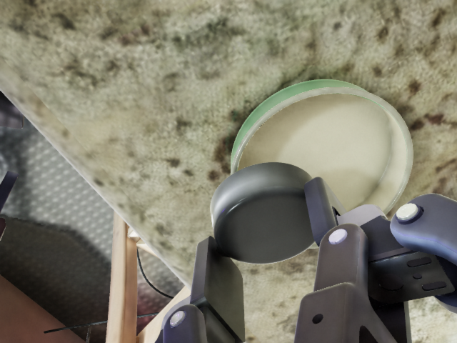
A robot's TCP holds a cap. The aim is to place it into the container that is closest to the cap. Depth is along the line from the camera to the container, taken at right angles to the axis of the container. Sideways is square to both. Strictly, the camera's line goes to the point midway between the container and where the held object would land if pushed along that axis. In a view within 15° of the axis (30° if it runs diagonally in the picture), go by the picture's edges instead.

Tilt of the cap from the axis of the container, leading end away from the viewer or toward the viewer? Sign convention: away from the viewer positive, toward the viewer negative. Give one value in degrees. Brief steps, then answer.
Leading end at [263, 202]
10 mm back along its center line: [269, 222]
If it were straight, that would be at [269, 218]
The difference has a component of 4.1 px away from the viewer
At about 2.24 px/mm, that's 4.1 / 2.24 = 1.8 mm
Its rear end leans asin(1.8 / 10) = 10° that way, so its leading end points toward the viewer
Final answer: -10

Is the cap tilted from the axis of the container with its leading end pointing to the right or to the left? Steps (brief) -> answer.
Leading end at [263, 202]
10 mm back along its center line: [269, 222]
If it were straight, that would be at [269, 218]
The difference has a component of 2.0 px to the left
At about 2.82 px/mm, that's 2.0 / 2.82 = 0.7 mm
Its rear end leans asin(0.7 / 10) = 4° that way, so its leading end points to the right
Final answer: Right

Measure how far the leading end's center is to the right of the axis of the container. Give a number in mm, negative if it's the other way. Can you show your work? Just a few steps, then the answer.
Leading end at [263, 202], container at [323, 176]
Gap along the axis ≈ 12.5 mm
Pushed straight in, it lands at [258, 184]
Its miss has a component of 62.5 px to the left
Scale that way ≈ 2.55 px/mm
Offset = 62.5 / 2.55 = 24.5 mm
Final answer: -24.5

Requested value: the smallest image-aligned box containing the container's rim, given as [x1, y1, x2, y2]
[235, 94, 408, 245]

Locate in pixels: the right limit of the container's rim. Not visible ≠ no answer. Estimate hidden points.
[407, 140]

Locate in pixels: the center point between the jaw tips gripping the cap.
[274, 227]

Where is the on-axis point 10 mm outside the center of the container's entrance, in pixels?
[330, 190]

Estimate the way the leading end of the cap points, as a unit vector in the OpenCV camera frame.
[-0.13, -0.67, 0.73]

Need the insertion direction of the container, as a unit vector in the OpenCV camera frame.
[-0.12, -0.51, 0.85]

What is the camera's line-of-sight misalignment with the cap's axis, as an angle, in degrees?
48°
